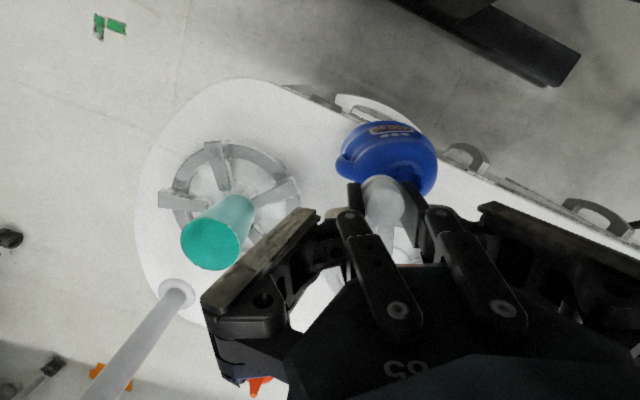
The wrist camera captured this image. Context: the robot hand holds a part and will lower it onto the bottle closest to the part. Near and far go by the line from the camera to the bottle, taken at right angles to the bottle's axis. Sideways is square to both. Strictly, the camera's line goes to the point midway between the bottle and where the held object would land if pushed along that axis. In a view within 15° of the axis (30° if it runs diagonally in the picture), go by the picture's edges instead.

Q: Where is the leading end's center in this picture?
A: x=379, y=195

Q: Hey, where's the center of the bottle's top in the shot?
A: x=407, y=184

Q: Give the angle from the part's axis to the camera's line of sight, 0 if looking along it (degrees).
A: 16.3

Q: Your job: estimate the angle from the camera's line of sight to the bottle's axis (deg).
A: 22.5

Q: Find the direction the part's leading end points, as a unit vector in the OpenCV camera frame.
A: [0.06, -0.26, 0.96]

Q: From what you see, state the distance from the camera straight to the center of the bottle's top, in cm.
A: 18.4 cm

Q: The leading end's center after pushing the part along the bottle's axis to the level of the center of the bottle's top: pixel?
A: x=377, y=190

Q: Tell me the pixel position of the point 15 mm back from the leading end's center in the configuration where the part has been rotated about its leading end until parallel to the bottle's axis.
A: x=383, y=205

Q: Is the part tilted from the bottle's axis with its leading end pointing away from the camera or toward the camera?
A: away

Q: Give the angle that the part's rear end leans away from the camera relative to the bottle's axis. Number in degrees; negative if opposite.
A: -5.5
